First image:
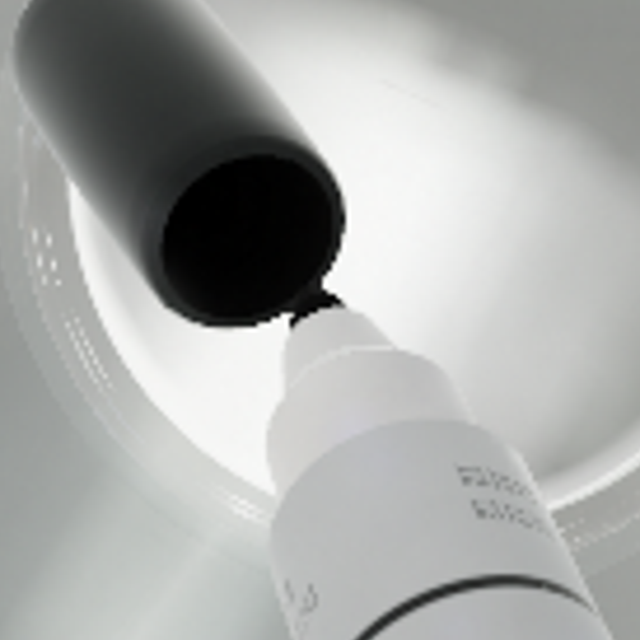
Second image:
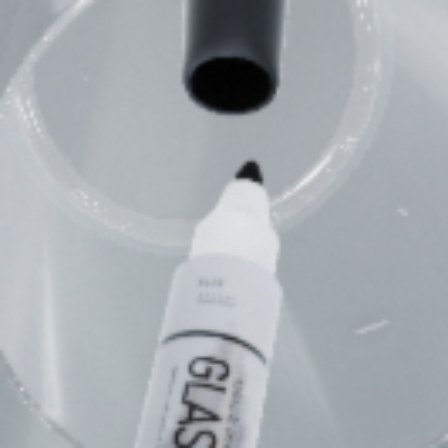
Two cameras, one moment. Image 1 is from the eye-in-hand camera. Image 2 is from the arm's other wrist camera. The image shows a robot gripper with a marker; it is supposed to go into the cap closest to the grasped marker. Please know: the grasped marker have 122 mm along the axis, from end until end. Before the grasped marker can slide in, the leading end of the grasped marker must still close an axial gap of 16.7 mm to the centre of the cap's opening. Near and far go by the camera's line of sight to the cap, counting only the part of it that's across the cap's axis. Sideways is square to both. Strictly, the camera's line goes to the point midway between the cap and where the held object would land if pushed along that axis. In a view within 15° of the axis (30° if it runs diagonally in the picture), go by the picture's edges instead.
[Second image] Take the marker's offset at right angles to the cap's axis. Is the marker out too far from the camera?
No
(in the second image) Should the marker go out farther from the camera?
Yes
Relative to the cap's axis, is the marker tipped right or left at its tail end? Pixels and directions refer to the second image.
Left
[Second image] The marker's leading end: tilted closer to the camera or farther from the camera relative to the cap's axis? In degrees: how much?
Farther, 6.4°
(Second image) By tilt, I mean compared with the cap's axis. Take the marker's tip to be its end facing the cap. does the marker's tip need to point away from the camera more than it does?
no
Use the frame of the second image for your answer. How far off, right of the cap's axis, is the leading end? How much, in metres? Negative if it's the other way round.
0.0041
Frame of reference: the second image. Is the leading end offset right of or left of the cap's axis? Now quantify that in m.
Right, 0.0041 m
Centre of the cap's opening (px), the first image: (248, 238)
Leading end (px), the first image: (309, 292)
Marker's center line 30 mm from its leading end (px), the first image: (431, 597)
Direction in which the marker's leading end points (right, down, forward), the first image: [-0.24, -0.56, 0.79]
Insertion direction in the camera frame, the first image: [-0.36, -0.48, 0.80]
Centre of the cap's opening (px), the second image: (230, 85)
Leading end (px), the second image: (252, 162)
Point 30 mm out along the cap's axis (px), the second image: (220, 243)
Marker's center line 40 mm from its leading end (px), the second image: (209, 380)
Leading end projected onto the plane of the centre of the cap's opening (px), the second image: (256, 76)
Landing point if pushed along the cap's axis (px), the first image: (228, 186)
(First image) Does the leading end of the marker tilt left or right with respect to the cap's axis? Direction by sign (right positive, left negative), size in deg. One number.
9.0
